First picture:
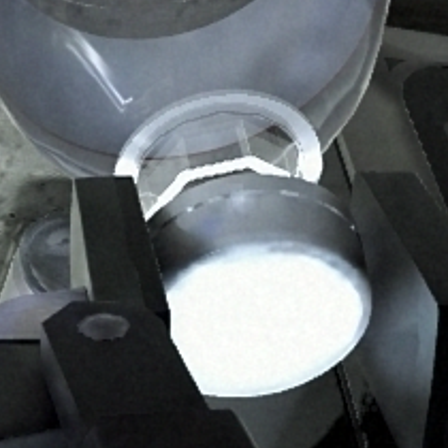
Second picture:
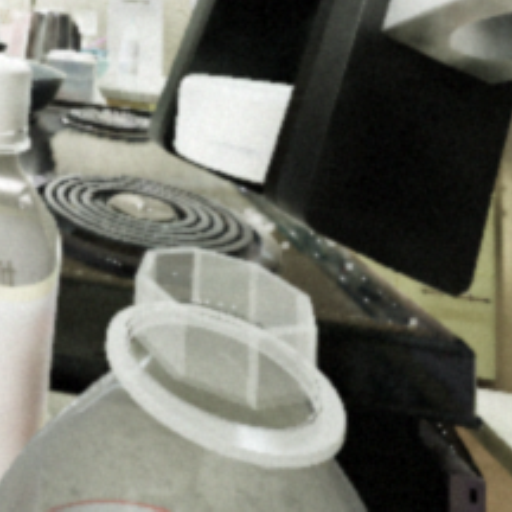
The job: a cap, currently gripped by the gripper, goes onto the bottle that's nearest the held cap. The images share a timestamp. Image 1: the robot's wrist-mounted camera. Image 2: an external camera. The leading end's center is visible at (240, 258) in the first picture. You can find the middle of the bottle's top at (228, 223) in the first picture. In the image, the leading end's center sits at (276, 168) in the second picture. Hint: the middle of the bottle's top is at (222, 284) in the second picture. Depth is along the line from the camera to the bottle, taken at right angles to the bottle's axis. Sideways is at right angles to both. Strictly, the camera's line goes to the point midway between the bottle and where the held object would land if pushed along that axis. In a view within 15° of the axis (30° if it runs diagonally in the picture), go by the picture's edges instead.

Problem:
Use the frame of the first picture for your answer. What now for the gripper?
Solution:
Move the cap 9 mm farther from the camera. Then push it straight on.
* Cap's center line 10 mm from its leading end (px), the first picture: (253, 317)
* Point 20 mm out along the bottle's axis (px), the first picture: (254, 332)
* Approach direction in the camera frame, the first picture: [-0.02, -0.72, 0.70]
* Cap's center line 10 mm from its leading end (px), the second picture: (278, 98)
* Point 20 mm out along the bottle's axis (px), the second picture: (229, 134)
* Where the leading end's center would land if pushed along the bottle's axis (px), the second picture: (272, 281)
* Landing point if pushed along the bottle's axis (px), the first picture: (221, 176)
